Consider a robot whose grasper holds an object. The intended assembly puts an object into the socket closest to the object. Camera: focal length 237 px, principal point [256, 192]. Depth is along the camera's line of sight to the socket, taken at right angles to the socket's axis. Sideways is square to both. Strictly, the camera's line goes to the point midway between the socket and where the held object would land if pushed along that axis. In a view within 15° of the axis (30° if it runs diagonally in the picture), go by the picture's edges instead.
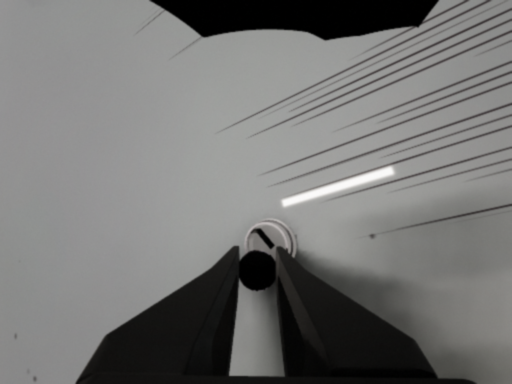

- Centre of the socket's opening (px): [265, 246]
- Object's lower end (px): [257, 269]
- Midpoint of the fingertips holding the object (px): [257, 256]
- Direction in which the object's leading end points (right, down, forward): [0.00, 0.15, 0.99]
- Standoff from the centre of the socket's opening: 4.6 mm
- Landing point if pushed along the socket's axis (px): [261, 267]

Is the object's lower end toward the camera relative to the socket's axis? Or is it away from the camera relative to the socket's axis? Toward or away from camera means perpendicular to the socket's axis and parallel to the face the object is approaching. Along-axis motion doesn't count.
Away

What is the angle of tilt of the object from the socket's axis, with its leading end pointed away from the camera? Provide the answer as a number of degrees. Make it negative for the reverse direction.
25

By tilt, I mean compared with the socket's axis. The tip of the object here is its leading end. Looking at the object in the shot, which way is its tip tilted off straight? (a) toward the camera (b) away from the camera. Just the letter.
b
